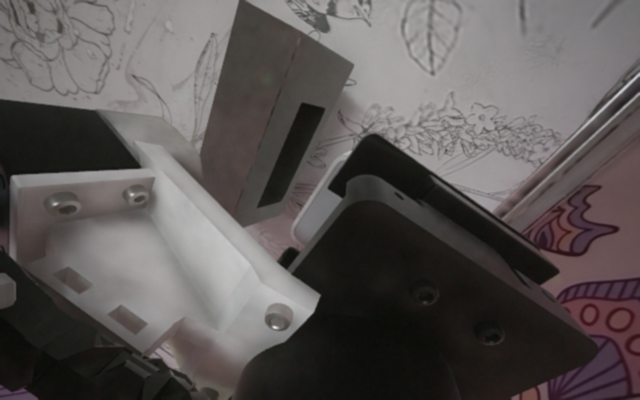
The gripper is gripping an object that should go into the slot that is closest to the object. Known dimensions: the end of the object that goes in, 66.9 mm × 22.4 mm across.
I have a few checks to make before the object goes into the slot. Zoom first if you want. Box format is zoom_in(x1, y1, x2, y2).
zoom_in(180, 60, 400, 280)
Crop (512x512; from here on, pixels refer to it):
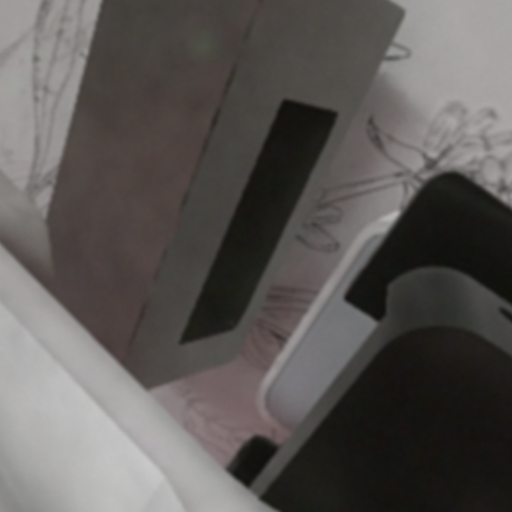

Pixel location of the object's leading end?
[319, 305]

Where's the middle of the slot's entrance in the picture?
[255, 233]

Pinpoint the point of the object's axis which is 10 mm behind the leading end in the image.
[348, 327]

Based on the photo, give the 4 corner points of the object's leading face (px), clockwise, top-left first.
[367, 218], [392, 207], [283, 369], [250, 397]

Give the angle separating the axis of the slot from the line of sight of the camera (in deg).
59

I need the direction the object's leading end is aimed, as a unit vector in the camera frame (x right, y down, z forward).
[-0.78, -0.61, 0.12]

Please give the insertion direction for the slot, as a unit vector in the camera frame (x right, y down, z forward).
[-0.72, -0.61, 0.34]

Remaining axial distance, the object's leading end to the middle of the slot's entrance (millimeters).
18 mm

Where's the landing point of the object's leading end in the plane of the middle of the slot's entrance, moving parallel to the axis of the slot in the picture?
[273, 266]

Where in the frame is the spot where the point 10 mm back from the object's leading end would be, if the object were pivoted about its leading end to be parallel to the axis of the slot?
[346, 327]

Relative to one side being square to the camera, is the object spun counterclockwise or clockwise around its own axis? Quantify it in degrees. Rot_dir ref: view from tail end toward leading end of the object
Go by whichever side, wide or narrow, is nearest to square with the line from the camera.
26° counterclockwise

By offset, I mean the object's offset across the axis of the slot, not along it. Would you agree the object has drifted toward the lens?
No

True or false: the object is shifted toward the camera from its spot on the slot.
False

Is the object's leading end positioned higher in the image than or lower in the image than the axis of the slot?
Lower

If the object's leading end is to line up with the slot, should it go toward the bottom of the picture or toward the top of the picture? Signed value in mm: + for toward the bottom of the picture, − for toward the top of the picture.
-4

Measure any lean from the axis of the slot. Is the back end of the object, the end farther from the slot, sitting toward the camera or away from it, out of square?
Away from it

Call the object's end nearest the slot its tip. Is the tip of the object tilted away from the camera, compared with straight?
No

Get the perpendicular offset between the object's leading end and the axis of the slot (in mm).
19
